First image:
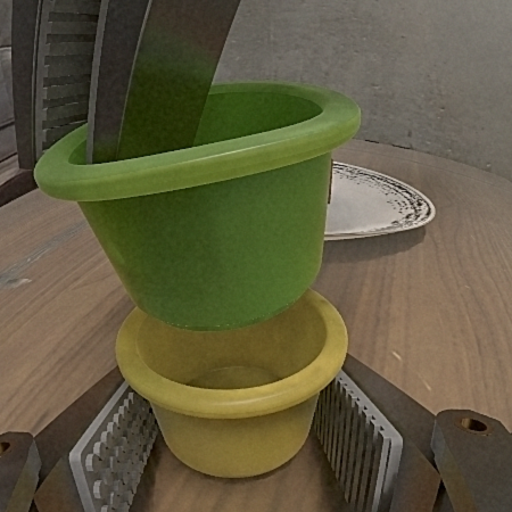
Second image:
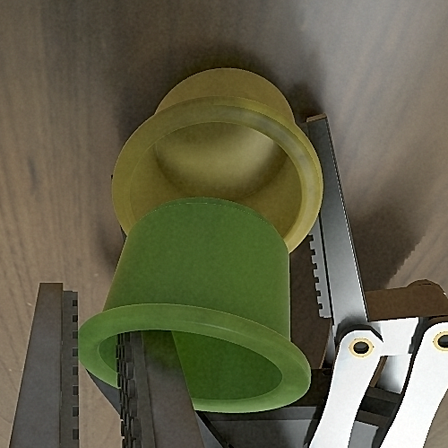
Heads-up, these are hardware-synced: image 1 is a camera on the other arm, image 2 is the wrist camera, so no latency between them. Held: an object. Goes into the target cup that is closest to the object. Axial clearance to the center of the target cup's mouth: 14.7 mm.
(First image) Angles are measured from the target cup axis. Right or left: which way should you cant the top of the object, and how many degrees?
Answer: Right, 6 degrees
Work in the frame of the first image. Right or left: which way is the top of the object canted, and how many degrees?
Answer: Left, 6 degrees
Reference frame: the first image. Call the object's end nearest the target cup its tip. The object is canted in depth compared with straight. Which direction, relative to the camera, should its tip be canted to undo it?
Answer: Toward the camera
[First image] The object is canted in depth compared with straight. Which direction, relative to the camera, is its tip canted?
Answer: Away from the camera
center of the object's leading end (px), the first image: (223,268)
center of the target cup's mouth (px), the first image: (230,321)
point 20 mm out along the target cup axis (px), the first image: (225,242)
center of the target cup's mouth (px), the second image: (211,205)
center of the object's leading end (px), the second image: (205,247)
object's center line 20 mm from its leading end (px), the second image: (194,317)
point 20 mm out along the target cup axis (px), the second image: (204,255)
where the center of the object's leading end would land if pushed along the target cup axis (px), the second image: (210,211)
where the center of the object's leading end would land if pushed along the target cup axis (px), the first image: (227,325)
